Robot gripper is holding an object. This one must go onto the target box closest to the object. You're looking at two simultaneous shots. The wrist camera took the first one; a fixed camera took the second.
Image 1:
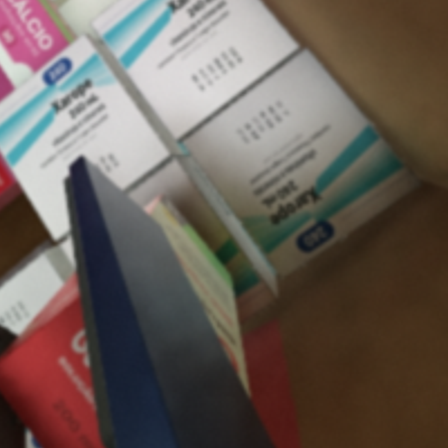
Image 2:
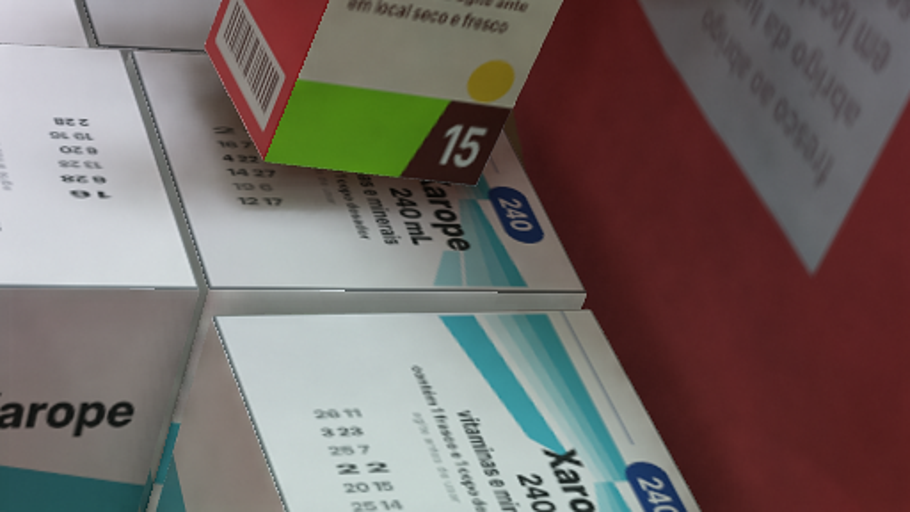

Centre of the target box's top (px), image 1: (161, 270)
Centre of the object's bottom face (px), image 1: (162, 261)
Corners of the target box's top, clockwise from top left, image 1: (57, 244), (176, 155), (279, 300), (146, 388)
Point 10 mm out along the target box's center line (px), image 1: (155, 277)
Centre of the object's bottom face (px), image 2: (339, 117)
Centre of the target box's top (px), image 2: (353, 167)
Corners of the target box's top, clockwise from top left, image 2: (127, 47), (475, 66), (590, 293), (207, 289)
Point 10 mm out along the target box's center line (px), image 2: (368, 120)
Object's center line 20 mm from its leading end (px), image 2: (382, 15)
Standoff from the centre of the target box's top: 6.8 mm
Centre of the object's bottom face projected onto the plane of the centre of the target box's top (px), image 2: (329, 149)
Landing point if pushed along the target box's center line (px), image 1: (166, 257)
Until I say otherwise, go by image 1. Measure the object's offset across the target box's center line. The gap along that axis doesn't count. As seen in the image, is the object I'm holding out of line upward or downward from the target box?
upward
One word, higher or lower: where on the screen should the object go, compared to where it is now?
lower
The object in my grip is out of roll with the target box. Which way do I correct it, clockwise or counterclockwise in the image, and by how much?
Clockwise, by 3°.
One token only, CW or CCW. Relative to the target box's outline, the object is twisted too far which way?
CCW
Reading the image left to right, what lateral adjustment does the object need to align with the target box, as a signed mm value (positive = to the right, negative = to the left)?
-2.0 mm
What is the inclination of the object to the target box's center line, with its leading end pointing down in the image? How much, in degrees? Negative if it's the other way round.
-4
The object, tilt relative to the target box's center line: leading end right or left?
Left
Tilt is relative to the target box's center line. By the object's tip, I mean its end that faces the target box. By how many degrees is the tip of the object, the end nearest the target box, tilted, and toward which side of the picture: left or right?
7° to the left
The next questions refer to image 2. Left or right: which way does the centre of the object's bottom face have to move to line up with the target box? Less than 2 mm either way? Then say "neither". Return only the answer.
Right
